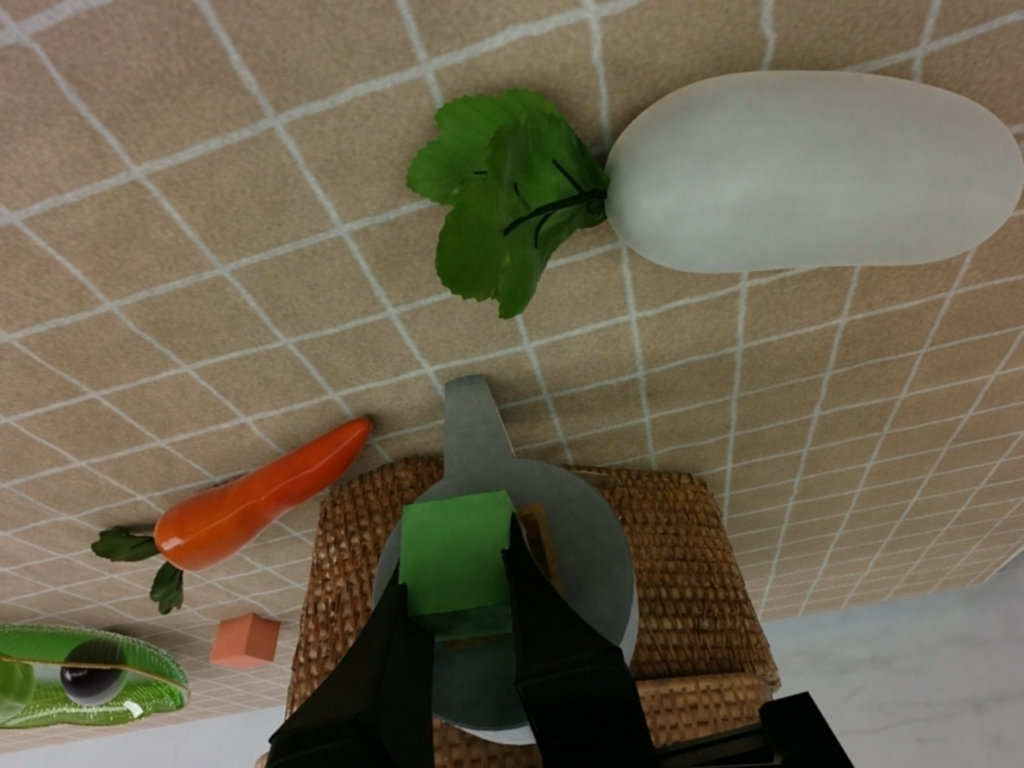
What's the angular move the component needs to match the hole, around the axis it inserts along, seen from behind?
7.4 degrees counterclockwise
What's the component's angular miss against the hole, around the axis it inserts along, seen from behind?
7.4 degrees clockwise
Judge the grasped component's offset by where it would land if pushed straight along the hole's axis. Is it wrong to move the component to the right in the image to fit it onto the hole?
No
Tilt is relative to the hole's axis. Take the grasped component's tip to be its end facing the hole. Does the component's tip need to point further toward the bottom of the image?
Yes
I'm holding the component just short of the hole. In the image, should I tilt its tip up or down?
Down
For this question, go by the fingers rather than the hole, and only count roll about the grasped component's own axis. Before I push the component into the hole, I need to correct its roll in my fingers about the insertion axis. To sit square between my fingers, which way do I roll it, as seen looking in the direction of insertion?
Counterclockwise
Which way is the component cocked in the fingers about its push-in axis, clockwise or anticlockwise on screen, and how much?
clockwise, 7.2°
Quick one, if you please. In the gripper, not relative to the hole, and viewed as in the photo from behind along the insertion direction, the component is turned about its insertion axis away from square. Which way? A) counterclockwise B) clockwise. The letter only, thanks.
B
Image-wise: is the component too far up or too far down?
Too far down
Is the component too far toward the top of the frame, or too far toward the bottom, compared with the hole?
Too far toward the bottom
